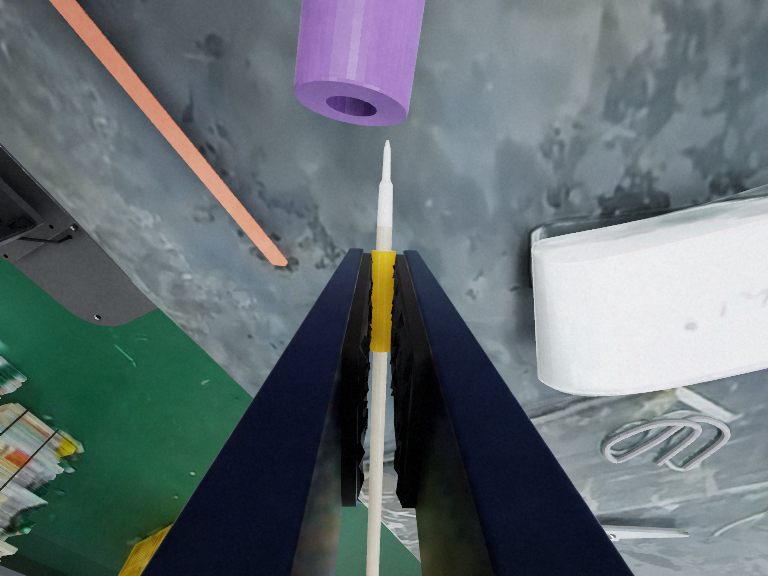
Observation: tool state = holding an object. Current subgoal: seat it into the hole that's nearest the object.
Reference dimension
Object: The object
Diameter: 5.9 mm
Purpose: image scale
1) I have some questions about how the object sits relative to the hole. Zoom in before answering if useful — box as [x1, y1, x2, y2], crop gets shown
[300, 60, 490, 250]
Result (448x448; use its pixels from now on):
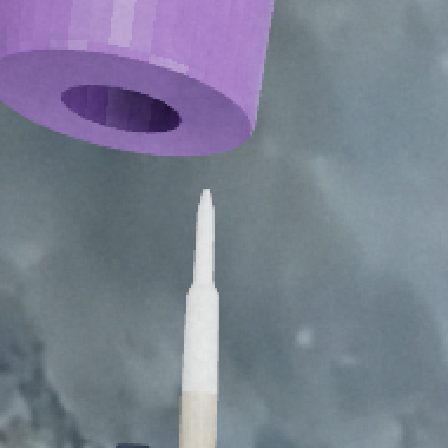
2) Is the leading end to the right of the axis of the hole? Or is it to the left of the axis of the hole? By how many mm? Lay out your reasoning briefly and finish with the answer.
Leading end at [206, 189], hole at [121, 110]
Gap along the axis ≈ 6.0 mm
Pushed straight in, it lands at [215, 125]
Its miss has a component of 95.2 px right
Scale that way ≈ 10.19 px/mm
Offset = 95.2 / 10.19 = 9.3 mm
Answer: 9.3 mm right
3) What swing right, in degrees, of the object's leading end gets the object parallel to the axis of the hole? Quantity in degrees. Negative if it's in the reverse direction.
7
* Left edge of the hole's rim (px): [60, 98]
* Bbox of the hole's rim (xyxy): [61, 85, 182, 132]
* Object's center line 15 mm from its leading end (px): [201, 343]
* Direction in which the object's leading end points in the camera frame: [0.04, -0.98, -0.19]
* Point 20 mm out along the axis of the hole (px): [96, 317]
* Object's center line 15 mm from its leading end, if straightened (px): [184, 341]
